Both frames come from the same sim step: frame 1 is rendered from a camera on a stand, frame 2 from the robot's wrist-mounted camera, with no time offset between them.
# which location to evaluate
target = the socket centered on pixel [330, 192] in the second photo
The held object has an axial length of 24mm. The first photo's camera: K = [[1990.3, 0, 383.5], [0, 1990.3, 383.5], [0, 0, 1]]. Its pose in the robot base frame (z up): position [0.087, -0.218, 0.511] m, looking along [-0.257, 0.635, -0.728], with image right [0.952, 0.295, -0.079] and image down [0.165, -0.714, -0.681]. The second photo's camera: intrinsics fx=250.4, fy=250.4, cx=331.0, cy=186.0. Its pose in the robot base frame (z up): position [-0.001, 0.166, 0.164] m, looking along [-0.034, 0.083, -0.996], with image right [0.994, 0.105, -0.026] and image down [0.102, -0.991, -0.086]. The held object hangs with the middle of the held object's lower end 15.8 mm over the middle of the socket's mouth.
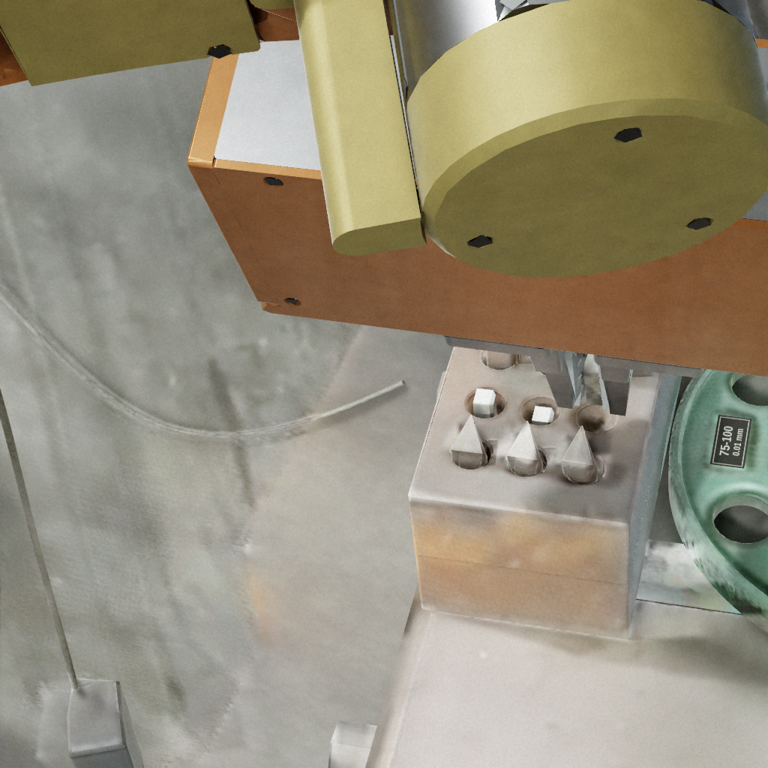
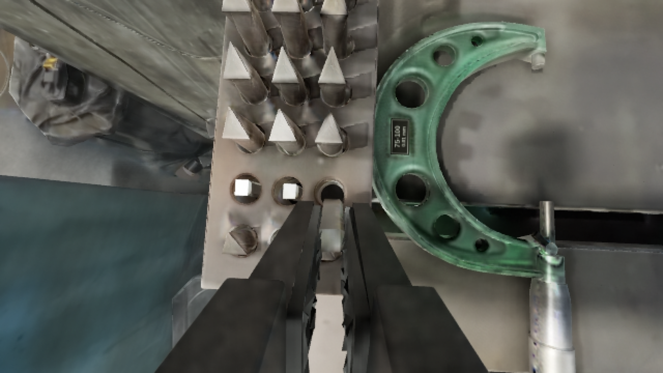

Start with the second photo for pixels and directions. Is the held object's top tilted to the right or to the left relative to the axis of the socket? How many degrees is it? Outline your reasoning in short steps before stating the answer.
Leading end at (333, 207)
20 mm back along its center line: (332, 234)
If it were straight, that would be at (331, 207)
The difference has a component of 0.2 px to the right
At about 3.97 px/mm, that's 0.2 / 3.97 = 0.1 mm
Its top leans asin(0.1 / 20) = 0° that way
Answer: 0 degrees
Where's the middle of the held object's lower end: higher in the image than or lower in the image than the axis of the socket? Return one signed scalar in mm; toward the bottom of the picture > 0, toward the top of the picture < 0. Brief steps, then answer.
Leading end at (333, 207), socket at (330, 192)
Gap along the axis ≈ 15.8 mm
Pushed straight in, it lands at (333, 207)
Its miss has a component of 14.9 px toward the bottom of the picture
Scale that way ≈ 2.54 px/mm
Offset = 14.9 / 2.54 = 5.9 mm
Answer: 5.9
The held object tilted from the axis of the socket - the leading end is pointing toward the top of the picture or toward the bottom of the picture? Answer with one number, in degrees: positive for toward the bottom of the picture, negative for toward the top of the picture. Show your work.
Leading end at (333, 207)
20 mm back along its center line: (332, 234)
If it were straight, that would be at (331, 207)
The difference has a component of 27.3 px toward the bottom of the picture
At about 4.01 px/mm, that's 27.3 / 4.01 = 6.8 mm
Its top leans asin(6.8 / 20) = 20° that way, so its leading end points toward the top of the picture
Answer: -20
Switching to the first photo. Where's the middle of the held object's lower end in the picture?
(598, 395)
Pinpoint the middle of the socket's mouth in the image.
(596, 416)
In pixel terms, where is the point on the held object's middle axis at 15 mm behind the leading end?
(596, 375)
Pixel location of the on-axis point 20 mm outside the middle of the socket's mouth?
(596, 370)
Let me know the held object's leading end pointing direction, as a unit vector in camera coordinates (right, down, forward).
[0.14, 0.39, 0.91]
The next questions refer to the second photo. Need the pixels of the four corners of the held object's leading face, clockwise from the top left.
(324, 198), (342, 198), (342, 216), (324, 215)
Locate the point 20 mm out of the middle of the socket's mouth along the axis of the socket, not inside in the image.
(328, 188)
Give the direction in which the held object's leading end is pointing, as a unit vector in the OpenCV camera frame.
[0.02, -0.26, 0.97]
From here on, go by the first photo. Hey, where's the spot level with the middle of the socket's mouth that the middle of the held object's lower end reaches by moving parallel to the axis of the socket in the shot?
(598, 431)
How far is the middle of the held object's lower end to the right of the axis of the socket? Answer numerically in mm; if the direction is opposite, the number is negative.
0.6
